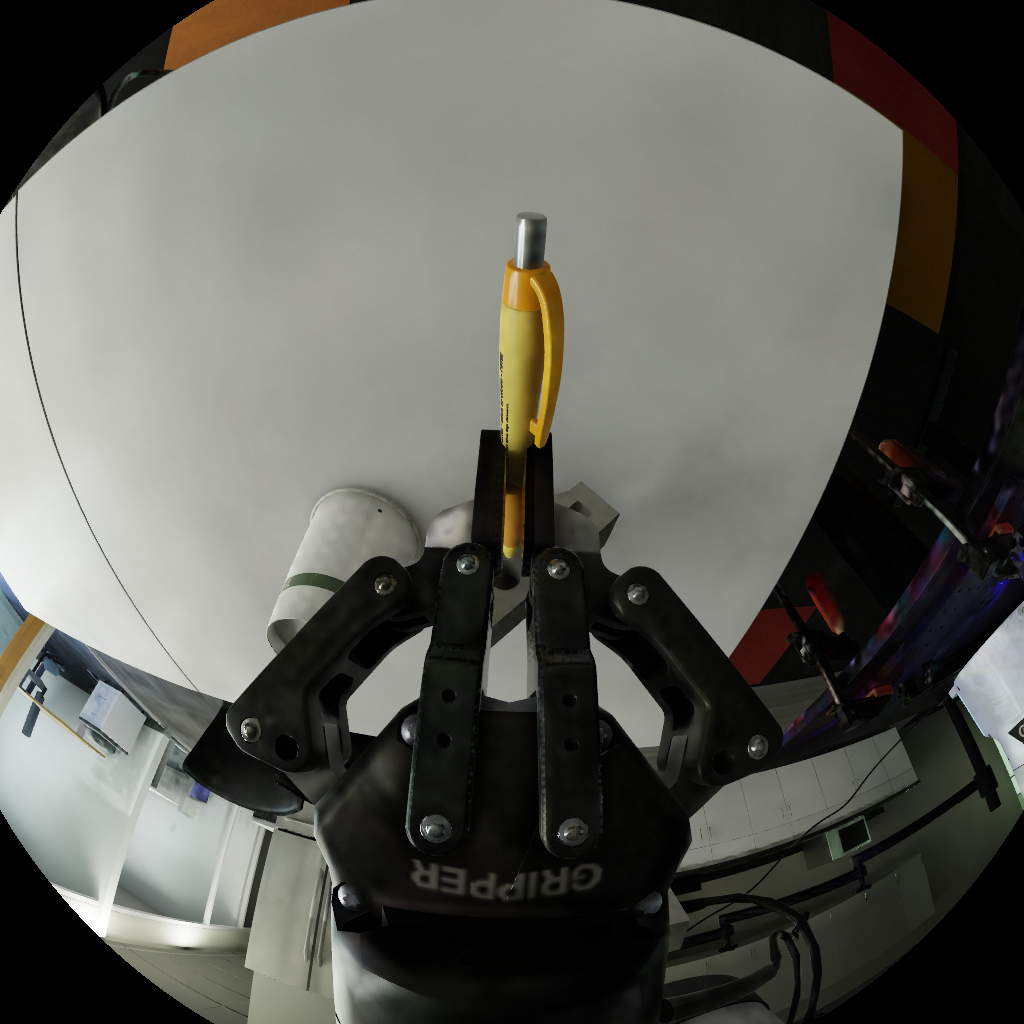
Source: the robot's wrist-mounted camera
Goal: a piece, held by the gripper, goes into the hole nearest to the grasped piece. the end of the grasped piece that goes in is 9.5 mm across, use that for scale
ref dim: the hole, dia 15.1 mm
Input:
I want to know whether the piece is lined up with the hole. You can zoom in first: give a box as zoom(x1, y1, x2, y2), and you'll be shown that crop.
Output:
zoom(440, 500, 560, 620)
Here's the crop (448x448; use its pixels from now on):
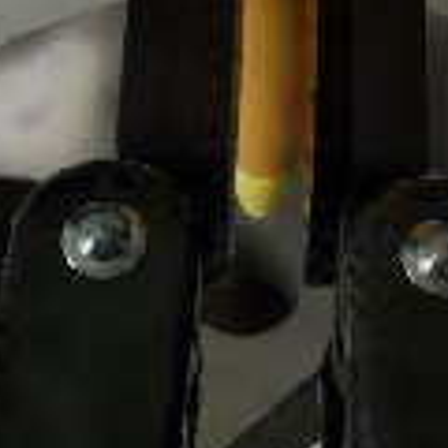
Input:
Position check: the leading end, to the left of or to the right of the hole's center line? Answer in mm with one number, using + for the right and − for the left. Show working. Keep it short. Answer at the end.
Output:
Leading end at [260, 202], hole at [242, 279]
Gap along the axis ≈ 13.0 mm
Pushed straight in, it lands at [258, 247]
Its miss has a component of 15.7 px to the right
Scale that way ≈ 8.03 px/mm
Offset = 15.7 / 8.03 = 2.0 mm
So: +2.0
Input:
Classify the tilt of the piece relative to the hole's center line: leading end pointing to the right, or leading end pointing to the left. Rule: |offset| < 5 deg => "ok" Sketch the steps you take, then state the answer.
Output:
Leading end at [260, 202]
30 mm back along its center line: [268, 73]
If it were straight, that would be at [265, 74]
The difference has a component of 3.4 px to the right
At about 9.96 px/mm, that's 3.4 / 9.96 = 0.3 mm
Its tail end leans asin(0.3 / 30) = 1° that way, so its leading end points to the left
So: ok
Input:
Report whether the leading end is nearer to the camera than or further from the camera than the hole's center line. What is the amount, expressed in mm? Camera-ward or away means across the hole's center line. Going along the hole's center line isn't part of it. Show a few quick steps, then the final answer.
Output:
Leading end at [260, 202], hole at [242, 279]
Gap along the axis ≈ 13.0 mm
Pushed straight in, it lands at [258, 247]
Its miss has a component of 32.8 px further from the camera
Scale that way ≈ 7.36 px/mm
Offset = 32.8 / 7.36 = 4.5 mm
So: 4.5 mm further
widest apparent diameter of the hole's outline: 122 px
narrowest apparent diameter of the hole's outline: 111 px
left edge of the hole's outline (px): [181, 277]
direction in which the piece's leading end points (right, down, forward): [-0.03, 0.52, 0.85]
